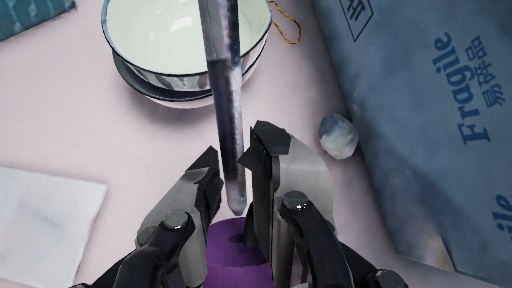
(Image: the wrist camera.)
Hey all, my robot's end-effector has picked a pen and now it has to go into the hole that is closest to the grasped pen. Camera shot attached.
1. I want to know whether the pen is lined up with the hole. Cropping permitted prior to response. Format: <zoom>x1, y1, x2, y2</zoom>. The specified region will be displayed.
<zoom>190, 160, 310, 280</zoom>
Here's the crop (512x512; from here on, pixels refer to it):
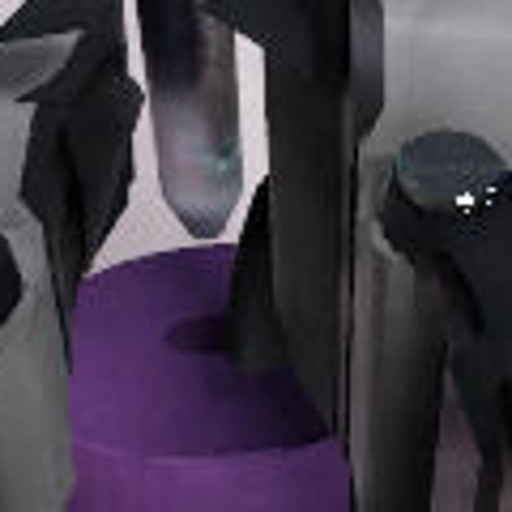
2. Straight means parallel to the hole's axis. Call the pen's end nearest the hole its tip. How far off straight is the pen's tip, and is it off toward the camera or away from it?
30°, away from the camera
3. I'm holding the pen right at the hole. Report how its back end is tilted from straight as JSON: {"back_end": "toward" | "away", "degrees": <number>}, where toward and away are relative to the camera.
{"back_end": "toward", "degrees": 30}
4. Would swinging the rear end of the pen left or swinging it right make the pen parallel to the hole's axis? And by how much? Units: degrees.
Right, 1°
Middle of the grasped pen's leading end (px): (206, 231)
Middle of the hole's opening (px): (216, 334)
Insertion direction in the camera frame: [0.04, 0.97, 0.22]
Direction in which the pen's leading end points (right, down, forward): [0.02, 0.73, 0.68]
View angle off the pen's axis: 34°
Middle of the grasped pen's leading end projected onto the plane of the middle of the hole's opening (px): (212, 331)
